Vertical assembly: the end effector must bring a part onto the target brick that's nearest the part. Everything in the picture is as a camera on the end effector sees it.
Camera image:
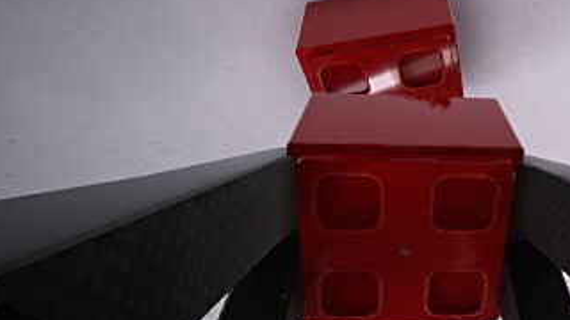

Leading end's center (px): [403, 177]
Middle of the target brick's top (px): [390, 105]
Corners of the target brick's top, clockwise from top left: [301, 60], [450, 35], [465, 143], [342, 163]
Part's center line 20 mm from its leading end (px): [405, 247]
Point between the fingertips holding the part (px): [404, 187]
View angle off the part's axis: 29°
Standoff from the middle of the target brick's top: 20.7 mm
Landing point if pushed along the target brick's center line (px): [399, 105]
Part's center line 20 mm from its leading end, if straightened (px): [408, 275]
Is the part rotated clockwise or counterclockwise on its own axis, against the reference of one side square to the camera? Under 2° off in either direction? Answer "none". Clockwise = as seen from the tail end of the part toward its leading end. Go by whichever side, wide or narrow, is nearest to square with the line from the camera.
Clockwise
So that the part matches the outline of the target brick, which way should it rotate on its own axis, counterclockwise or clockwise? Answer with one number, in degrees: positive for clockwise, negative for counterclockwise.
-13
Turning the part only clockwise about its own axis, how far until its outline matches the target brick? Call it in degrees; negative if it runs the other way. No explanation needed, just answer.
-13
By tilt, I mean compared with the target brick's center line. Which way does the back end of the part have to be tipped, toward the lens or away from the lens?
Away from the lens
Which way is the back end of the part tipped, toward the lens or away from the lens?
Toward the lens
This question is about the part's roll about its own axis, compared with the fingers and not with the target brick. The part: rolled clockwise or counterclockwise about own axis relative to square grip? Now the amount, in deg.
0°
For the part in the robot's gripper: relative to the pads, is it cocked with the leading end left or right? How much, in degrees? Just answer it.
0°
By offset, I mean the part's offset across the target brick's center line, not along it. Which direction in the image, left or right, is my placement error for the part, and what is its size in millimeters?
Right, 1.9 mm
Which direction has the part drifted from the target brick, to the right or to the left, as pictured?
It has drifted to the right.
